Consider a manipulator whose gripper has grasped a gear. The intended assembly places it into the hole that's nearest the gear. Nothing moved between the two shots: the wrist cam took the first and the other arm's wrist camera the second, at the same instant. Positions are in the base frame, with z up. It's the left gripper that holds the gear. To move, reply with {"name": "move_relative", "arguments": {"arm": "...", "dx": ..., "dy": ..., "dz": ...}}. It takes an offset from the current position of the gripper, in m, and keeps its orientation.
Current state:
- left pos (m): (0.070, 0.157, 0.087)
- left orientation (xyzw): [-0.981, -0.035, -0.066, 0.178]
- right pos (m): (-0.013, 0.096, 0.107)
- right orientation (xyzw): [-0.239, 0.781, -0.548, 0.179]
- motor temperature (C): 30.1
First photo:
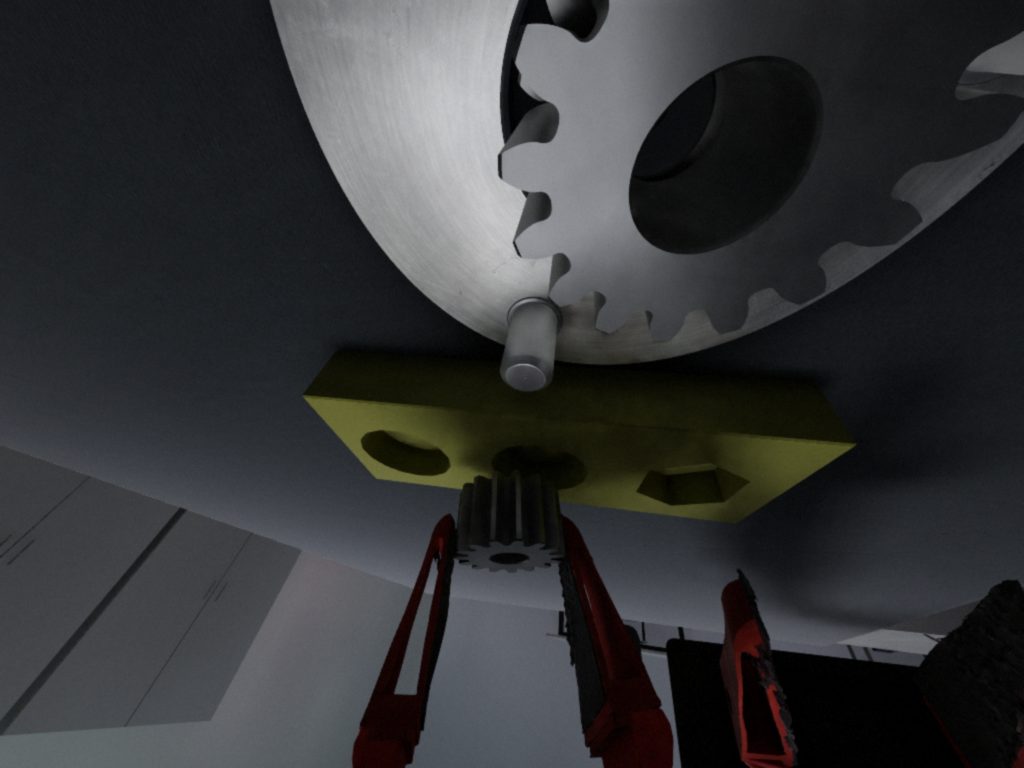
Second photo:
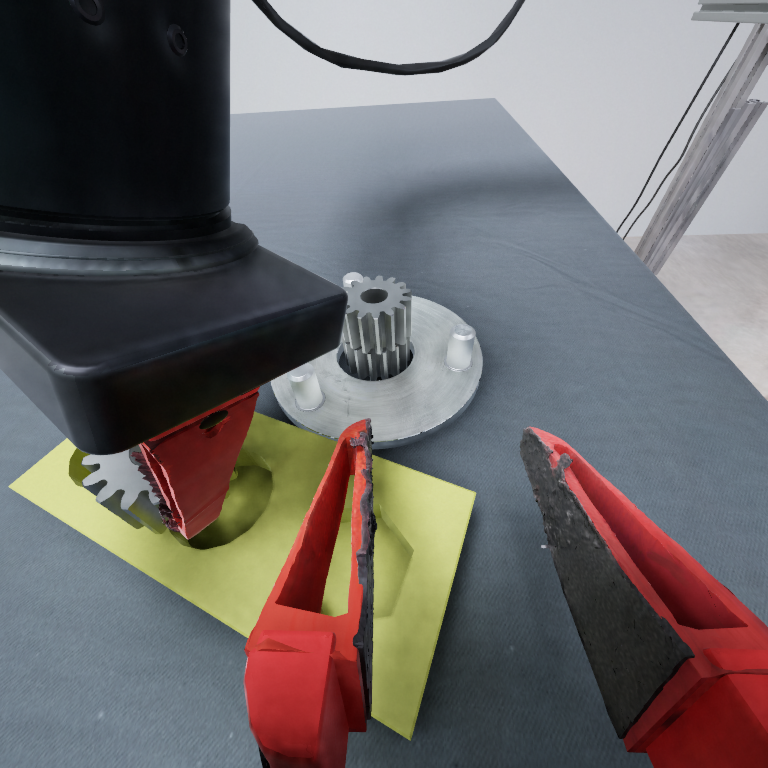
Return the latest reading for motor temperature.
30.1 C
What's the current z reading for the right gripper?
0.107 m
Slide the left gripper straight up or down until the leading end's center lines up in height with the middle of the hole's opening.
{"name": "move_relative", "arguments": {"arm": "left", "dx": 0.000, "dy": 0.000, "dz": -0.011}}
